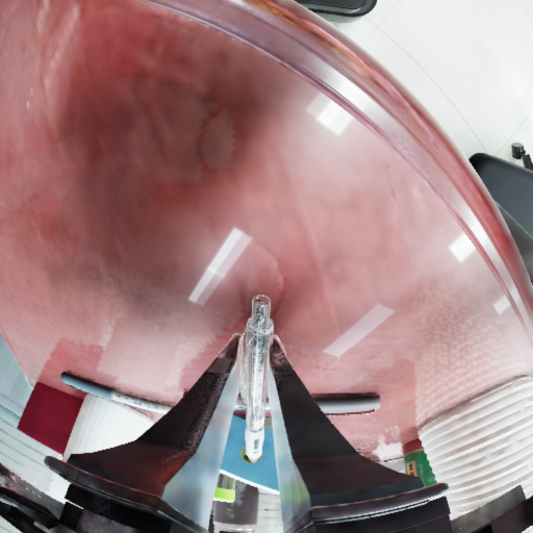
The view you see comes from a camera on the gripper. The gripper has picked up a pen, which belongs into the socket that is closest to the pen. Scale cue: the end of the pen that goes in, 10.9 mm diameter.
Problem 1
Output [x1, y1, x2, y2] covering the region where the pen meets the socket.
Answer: [200, 400, 310, 510]
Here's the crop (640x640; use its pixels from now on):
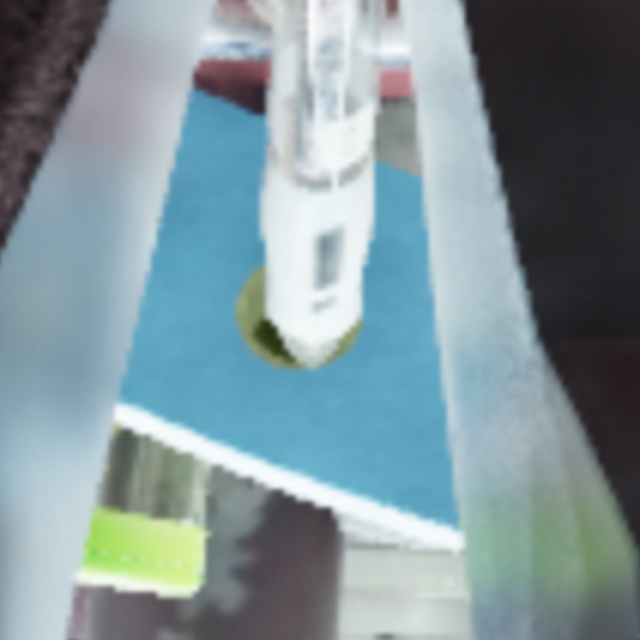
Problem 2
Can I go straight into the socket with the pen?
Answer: No. Swing the pen's rear end 13° down in the image, pivoting on its leading end. Move the pen 1.4 mm left and 7.1 mm up in the image. Then guide it straight in.
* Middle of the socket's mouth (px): (299, 312)
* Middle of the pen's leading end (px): (310, 356)
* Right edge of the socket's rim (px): (353, 314)
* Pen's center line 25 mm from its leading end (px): (313, 279)
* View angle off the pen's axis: 22°
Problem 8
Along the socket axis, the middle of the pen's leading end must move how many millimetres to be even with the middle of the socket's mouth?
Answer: Hard to tell when looking along the axis: probably 0 to 10 mm. A side view would settle it.
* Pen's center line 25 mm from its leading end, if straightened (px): (315, 326)
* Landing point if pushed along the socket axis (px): (309, 363)
